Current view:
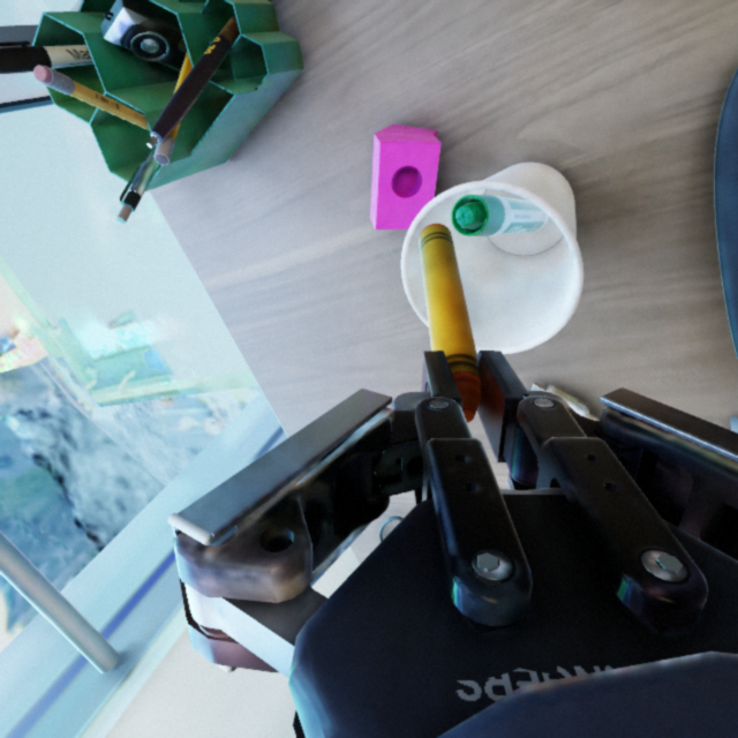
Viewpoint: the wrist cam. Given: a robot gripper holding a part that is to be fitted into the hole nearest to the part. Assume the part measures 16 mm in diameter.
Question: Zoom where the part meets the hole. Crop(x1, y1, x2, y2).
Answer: crop(330, 120, 530, 320)
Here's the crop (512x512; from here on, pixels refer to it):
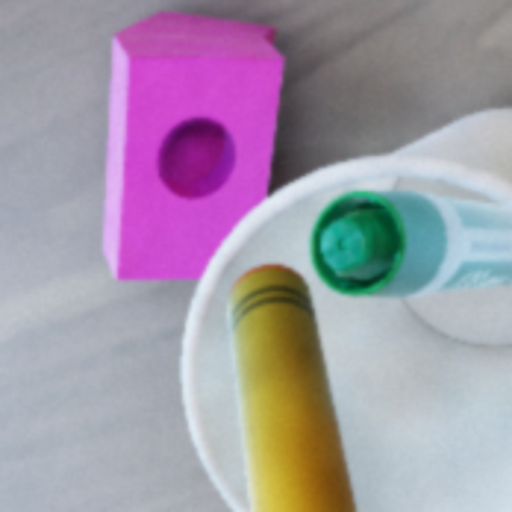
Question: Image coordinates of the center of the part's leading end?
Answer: [268, 300]
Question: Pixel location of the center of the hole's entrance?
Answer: [196, 158]
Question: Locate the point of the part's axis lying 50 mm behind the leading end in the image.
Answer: [294, 458]
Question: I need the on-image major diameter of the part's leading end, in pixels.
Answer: 84 px
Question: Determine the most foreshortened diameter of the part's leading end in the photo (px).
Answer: 72 px
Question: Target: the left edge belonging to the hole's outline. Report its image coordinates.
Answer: [157, 160]
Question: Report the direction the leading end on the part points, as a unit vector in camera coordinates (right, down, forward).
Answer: [0.01, -0.70, 0.71]
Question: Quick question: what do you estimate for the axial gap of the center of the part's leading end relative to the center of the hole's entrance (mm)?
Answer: 80.5 mm
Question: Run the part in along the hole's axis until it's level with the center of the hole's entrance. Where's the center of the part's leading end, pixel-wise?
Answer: [184, 162]
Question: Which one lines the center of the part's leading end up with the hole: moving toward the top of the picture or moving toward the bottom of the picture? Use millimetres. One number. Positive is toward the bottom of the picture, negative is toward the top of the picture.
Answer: -0.7
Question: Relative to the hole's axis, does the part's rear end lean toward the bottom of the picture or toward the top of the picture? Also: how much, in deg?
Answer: Down, 6°
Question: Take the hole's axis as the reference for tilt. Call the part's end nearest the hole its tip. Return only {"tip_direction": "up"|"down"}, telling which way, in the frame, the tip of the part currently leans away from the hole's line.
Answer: {"tip_direction": "up"}
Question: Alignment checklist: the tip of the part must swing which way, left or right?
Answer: left
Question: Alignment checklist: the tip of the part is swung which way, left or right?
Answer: right
